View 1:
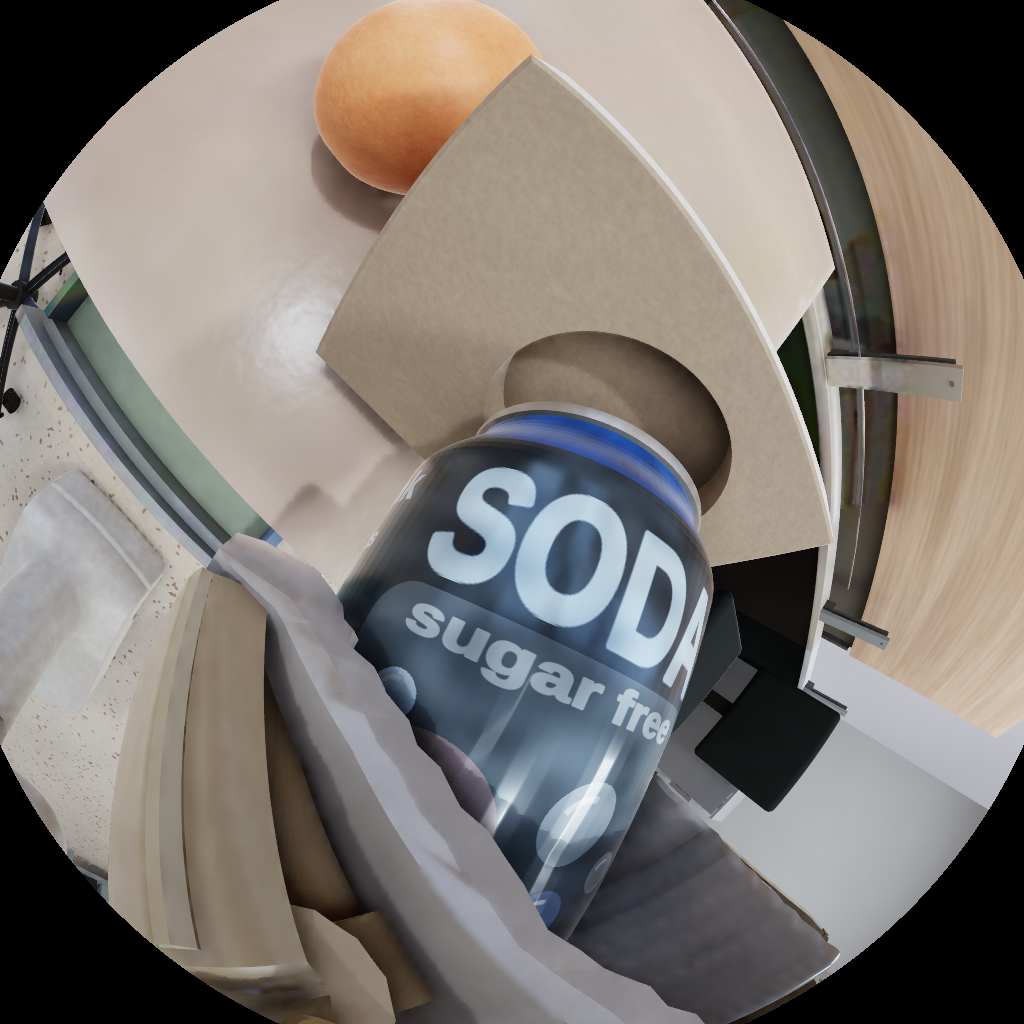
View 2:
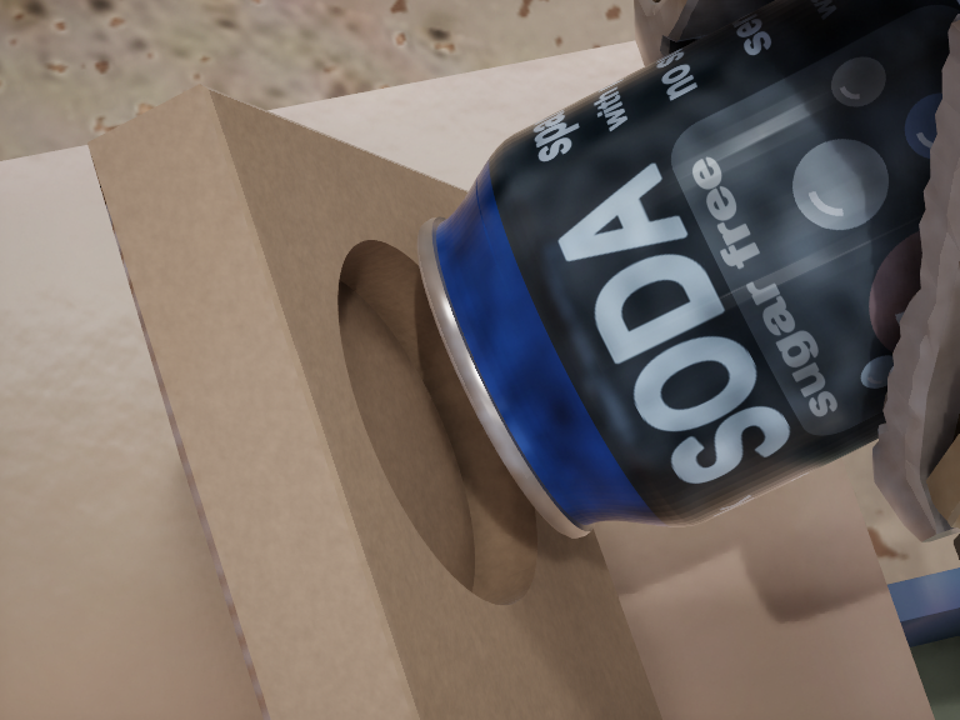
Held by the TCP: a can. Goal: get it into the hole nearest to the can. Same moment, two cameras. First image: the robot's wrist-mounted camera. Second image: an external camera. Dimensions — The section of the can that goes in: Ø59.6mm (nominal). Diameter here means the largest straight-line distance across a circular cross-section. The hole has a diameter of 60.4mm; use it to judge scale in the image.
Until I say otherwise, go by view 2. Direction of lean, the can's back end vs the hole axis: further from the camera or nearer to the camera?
further
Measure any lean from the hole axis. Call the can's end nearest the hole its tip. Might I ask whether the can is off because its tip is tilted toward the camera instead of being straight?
Yes
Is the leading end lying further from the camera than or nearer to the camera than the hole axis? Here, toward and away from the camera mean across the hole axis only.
further
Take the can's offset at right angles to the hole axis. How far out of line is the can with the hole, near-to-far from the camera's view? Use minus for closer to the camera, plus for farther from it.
+4.8 mm
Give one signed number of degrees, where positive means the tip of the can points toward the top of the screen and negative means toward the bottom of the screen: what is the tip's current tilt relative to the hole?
-3
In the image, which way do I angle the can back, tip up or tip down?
Tip up
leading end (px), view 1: (582, 493)
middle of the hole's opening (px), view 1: (600, 452)
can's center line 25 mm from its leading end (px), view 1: (539, 590)
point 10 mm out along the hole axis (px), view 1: (589, 481)
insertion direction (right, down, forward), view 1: [0.40, -0.72, 0.56]
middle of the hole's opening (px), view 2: (444, 419)
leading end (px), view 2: (499, 380)
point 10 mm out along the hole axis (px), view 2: (500, 395)
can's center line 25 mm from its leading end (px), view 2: (644, 310)
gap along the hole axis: 9.2 mm
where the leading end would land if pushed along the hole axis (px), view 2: (448, 402)
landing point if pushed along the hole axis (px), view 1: (593, 467)
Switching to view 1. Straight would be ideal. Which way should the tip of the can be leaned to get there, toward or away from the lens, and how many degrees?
Away from the lens, 8°
